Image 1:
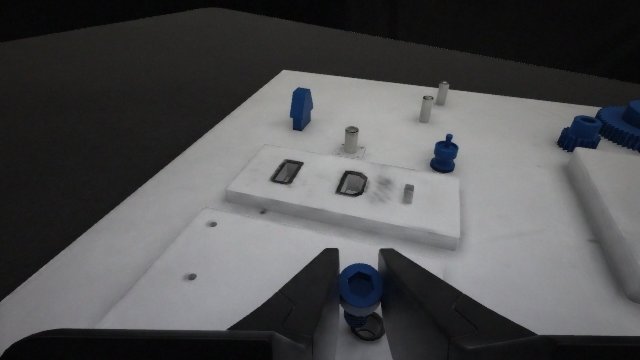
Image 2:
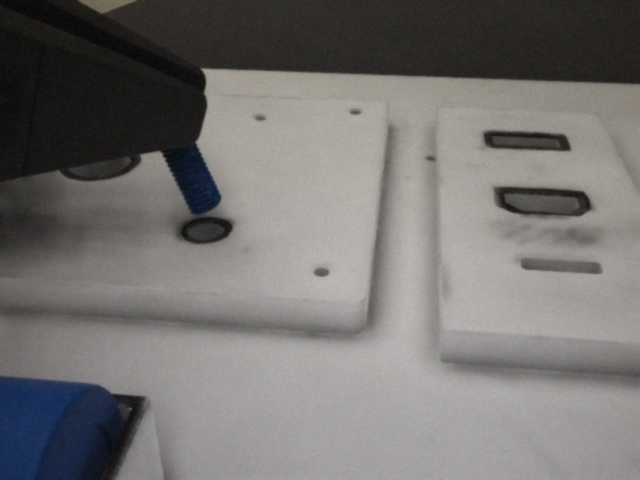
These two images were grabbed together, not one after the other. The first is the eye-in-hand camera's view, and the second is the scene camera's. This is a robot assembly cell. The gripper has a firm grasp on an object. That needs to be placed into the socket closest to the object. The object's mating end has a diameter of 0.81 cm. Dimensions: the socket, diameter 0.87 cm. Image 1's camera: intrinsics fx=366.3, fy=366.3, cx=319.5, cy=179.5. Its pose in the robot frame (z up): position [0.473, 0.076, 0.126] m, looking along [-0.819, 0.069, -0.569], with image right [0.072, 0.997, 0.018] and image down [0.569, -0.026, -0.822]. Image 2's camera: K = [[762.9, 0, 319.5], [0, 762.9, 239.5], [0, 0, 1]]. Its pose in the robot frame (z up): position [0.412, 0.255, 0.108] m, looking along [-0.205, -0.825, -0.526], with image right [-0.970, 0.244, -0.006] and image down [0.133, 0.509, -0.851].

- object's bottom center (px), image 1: [356, 315]
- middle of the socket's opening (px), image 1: [367, 325]
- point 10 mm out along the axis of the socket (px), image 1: [370, 306]
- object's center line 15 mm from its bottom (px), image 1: [358, 300]
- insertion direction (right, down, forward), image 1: [-0.02, 0.82, 0.57]
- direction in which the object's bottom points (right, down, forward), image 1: [0.03, 0.60, 0.80]
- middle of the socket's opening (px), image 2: [206, 229]
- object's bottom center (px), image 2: [206, 204]
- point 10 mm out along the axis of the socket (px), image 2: [202, 192]
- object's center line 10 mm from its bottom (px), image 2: [188, 169]
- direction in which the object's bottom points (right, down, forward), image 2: [0.33, 0.80, 0.50]
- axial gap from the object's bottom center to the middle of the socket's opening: 0.44 cm
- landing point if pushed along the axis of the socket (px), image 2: [208, 220]
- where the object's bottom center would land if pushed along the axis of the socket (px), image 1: [355, 323]

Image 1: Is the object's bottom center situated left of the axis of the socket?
yes

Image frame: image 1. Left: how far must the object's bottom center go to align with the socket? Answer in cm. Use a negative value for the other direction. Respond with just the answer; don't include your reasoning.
-0.41

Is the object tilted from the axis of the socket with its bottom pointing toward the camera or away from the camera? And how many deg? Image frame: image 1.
19° away

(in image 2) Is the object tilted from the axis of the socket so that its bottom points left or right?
right

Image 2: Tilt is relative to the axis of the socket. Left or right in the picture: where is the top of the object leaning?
Left
